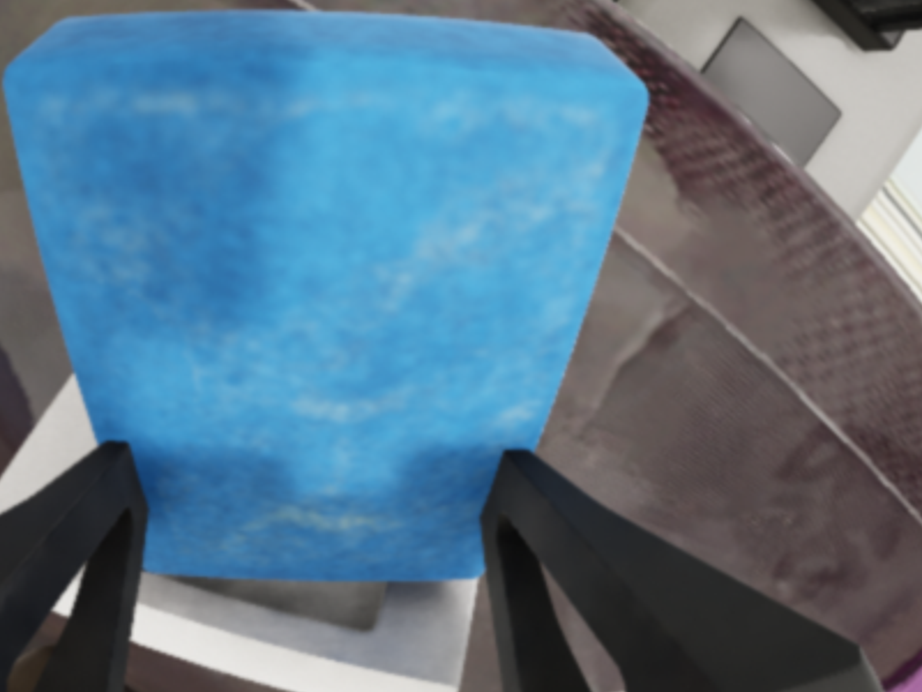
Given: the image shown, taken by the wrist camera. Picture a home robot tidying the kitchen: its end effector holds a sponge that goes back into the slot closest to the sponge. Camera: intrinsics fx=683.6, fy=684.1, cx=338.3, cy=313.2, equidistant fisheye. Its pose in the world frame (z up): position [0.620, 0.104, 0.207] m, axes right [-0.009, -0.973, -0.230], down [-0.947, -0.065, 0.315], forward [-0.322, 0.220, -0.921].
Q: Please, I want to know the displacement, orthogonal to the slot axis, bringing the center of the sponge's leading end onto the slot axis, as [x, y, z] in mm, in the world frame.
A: [1.9, 21.4, 2.0]
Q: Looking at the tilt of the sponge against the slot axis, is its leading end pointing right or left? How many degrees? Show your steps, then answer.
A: Leading end at (313, 542)
50 mm back along its center line: (317, 386)
If it were straight, that would be at (311, 386)
The difference has a component of 5.8 px right
At about 6.11 px/mm, that's 5.8 / 6.11 = 0.9 mm
Its back end leans asin(0.9 / 50) = 1° that way, so its leading end points left
So: Left, 1 degree
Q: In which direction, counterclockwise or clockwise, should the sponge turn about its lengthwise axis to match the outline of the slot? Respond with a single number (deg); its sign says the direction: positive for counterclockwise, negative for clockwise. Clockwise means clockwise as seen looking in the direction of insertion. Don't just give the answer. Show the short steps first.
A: Across its leading end, its midline runs from (150, 535) to (476, 541)
Matched to the slot, that would run from (161, 501) to (476, 579)
So it's rolled about 15° counterclockwise
So: -15
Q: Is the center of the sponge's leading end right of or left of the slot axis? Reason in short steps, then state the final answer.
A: Leading end at (313, 542), slot at (222, 543)
Gap along the axis ≈ 7.5 mm
Pushed straight in, it lands at (313, 559)
Its miss has a component of 88.9 px right
Scale that way ≈ 4.36 px/mm
Offset = 88.9 / 4.36 = 20.4 mm
So: Right
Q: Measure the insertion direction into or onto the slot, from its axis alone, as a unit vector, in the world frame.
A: [-0.93, 0.11, -0.35]
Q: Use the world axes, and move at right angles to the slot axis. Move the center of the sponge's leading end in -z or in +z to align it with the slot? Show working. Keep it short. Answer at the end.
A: Move right ≈ -20.4 mm, along [0.03, -0.92, -0.39]
Move away from the camera ≈ 6.9 mm, along [0.37, 0.37, -0.85]
z: -20.4 × -0.39 + 6.9 × -0.85 = 2.1 mm
So: +z
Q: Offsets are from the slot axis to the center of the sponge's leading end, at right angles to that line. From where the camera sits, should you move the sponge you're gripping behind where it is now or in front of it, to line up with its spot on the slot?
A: Behind
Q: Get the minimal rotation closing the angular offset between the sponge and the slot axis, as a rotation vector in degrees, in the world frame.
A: [0, 0, 1]
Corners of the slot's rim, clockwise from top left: (101, 460), (398, 537), (373, 634), (55, 540)
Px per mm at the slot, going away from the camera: 3.7
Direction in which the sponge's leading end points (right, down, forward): [-0.04, 0.76, 0.65]
